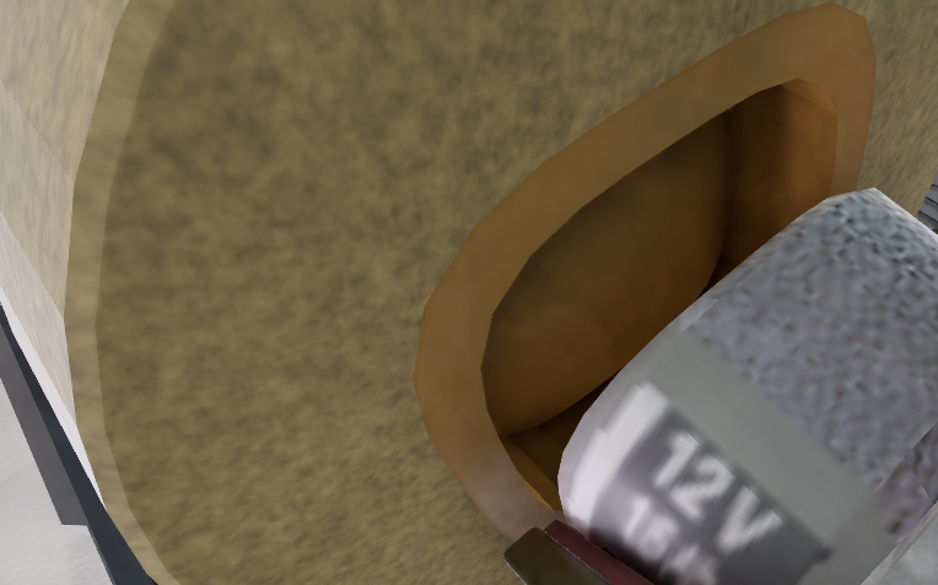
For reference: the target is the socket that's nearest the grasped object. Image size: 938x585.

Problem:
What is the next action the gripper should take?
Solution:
Tilt the grasped object's tail end 3° up in the image and 11° closer to the camera, pivoting on its leading end. Move the grasped object 2.9 mm up in the image and 3.4 mm closer to the camera. Then guide it straight in.

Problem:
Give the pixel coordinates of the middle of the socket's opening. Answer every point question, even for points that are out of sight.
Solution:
[683, 331]

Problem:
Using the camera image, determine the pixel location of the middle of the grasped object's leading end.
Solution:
[704, 377]

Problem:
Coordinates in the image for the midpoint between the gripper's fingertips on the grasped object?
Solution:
[736, 426]

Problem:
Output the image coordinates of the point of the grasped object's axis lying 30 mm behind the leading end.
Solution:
[877, 535]

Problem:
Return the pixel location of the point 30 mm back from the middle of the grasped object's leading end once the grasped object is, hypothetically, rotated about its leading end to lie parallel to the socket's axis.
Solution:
[886, 527]

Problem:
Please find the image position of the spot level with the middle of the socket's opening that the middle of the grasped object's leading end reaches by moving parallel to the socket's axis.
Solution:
[678, 356]
